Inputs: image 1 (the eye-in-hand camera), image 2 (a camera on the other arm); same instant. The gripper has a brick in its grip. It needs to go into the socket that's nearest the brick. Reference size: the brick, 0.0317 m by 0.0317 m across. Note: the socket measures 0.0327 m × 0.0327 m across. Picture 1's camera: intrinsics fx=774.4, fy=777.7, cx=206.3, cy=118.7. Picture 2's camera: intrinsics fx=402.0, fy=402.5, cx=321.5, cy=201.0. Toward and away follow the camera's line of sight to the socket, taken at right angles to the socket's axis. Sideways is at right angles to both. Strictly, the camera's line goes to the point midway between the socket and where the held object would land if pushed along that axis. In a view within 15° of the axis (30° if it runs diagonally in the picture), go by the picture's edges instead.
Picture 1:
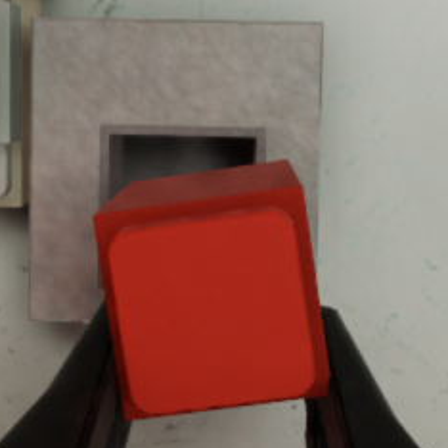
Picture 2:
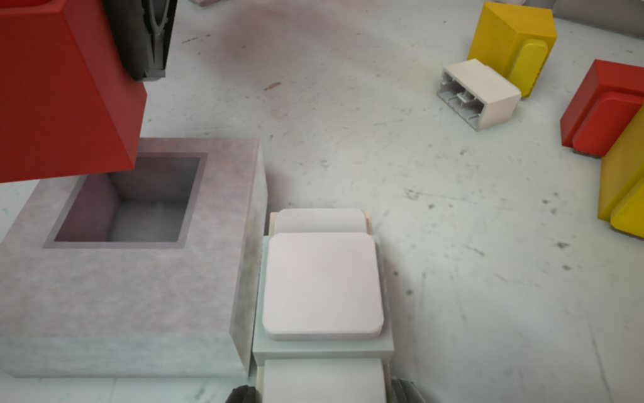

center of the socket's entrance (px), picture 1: (181, 209)
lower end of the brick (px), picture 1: (220, 249)
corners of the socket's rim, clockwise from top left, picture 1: (109, 134), (256, 137), (253, 284), (107, 279)
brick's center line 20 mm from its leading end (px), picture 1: (216, 274)
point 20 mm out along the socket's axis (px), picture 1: (174, 225)
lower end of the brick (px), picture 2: (78, 134)
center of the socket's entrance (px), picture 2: (133, 195)
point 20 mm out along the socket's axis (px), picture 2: (106, 143)
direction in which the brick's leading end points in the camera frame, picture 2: [-0.02, 0.65, 0.76]
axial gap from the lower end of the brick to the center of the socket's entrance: 19.0 mm
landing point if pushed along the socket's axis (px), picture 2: (107, 183)
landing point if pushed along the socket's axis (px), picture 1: (222, 231)
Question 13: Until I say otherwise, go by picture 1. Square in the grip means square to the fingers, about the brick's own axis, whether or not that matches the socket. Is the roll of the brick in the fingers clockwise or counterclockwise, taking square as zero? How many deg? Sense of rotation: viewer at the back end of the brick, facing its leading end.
10 degrees counterclockwise
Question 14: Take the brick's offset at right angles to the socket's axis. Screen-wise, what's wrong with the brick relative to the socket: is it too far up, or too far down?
It's too far down on the screen.
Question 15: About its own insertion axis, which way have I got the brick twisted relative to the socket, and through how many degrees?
Counterclockwise, through 10 degrees.
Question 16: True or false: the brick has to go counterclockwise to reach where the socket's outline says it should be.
False.
